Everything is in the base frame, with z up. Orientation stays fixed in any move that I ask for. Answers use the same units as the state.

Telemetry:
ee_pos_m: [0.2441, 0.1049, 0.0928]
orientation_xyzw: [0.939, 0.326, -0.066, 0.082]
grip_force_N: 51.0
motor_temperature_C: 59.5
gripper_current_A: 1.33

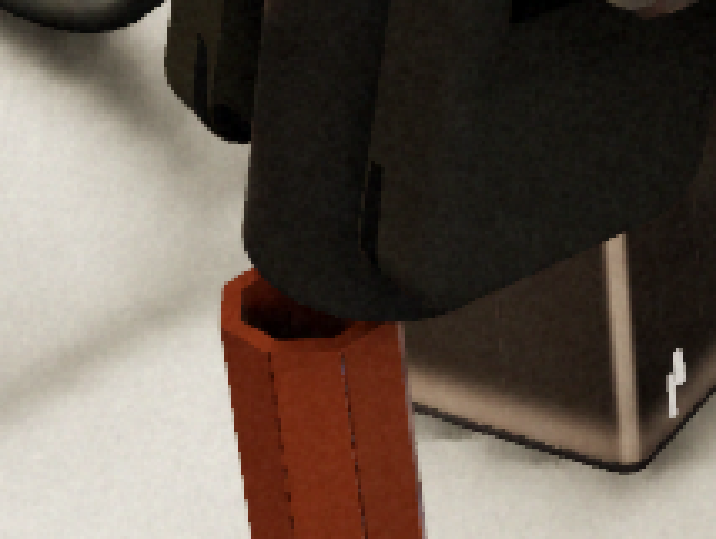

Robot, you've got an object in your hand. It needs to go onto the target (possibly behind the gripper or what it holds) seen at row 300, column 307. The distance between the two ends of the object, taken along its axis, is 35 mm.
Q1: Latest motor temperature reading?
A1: 59.5 C

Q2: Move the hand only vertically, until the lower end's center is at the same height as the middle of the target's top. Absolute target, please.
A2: [0.2441, 0.1049, 0.0844]
